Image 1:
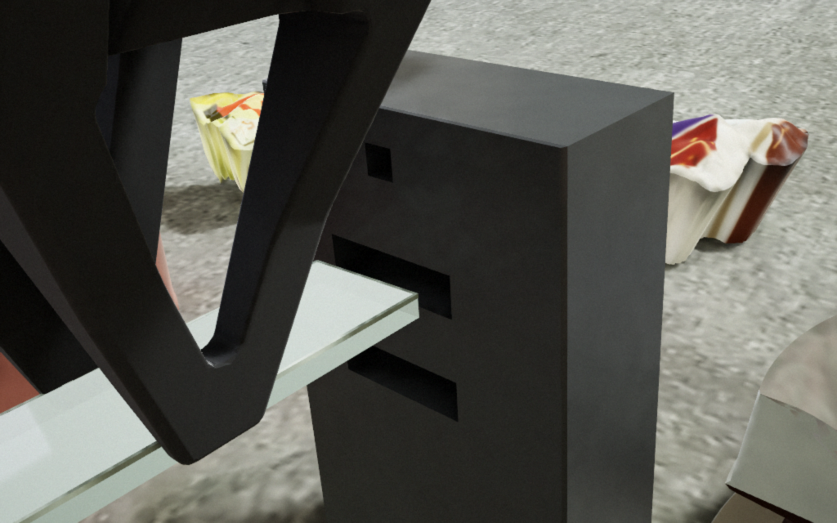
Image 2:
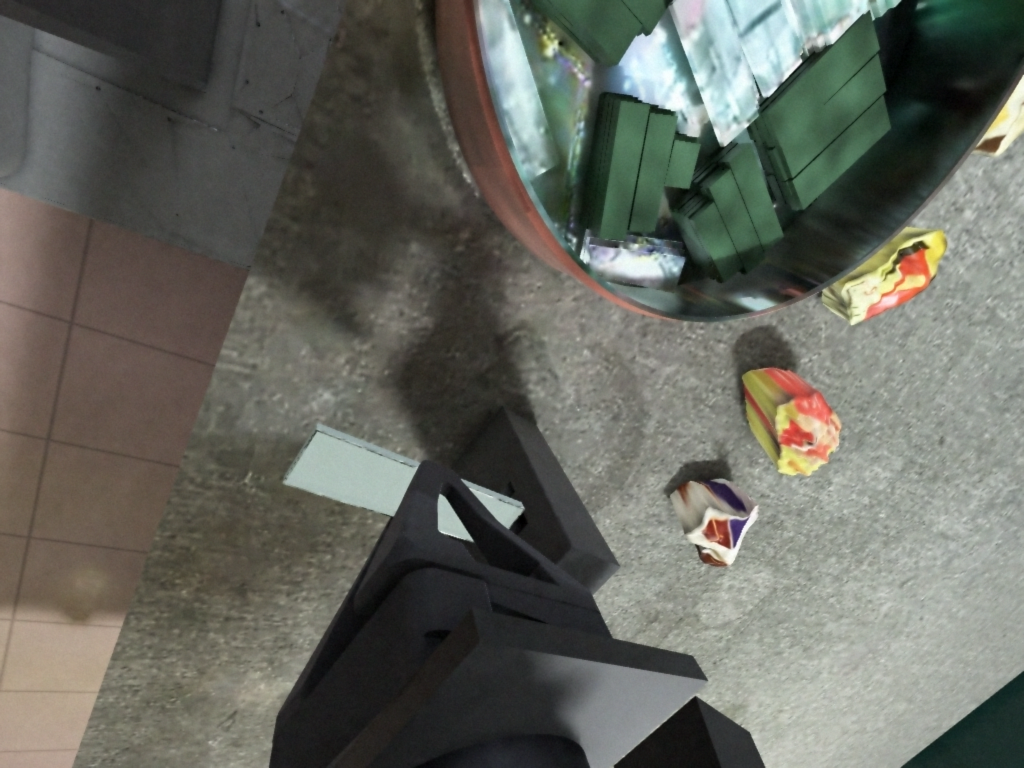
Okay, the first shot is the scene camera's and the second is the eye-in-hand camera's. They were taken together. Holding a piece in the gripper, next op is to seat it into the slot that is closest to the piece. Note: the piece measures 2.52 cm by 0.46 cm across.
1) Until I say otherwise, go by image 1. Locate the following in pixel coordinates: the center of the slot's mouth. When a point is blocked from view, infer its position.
(389,275)

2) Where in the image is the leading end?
(366,287)

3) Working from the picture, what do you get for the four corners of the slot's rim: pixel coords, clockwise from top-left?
(331,233), (449,275), (452,320), (336,274)

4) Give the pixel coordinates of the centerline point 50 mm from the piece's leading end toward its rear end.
(128,415)

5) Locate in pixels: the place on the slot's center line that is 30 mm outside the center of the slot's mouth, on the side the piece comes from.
(255,347)

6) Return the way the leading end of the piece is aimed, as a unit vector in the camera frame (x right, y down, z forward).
[0.65, -0.35, 0.67]

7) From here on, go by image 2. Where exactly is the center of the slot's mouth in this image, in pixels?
(505,538)

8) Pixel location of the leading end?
(507,525)

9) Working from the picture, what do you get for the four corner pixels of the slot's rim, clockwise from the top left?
(522,510), (527,523), (489,567), (485,552)

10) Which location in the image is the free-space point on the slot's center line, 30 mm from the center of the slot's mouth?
(453,517)

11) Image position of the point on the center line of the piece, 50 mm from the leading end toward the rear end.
(413,492)

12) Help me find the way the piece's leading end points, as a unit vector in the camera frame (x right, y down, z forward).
[0.76, 0.43, 0.49]

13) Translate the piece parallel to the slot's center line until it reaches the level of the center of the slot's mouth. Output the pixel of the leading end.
(510,526)

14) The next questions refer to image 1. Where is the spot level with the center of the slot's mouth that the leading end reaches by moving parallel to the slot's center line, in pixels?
(372,284)

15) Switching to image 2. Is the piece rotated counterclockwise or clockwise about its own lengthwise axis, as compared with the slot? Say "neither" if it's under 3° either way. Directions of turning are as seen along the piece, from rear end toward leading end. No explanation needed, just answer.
neither

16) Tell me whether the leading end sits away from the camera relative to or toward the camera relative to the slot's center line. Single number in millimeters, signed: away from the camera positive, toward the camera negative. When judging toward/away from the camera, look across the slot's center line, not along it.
+0.1

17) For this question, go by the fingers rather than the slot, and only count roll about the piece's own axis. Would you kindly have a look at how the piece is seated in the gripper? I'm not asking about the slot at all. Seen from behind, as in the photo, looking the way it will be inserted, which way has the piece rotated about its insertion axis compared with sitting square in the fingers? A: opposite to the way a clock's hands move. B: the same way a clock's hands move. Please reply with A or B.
A

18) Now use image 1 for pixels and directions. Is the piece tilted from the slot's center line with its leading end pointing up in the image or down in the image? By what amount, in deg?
Down, 0.2°
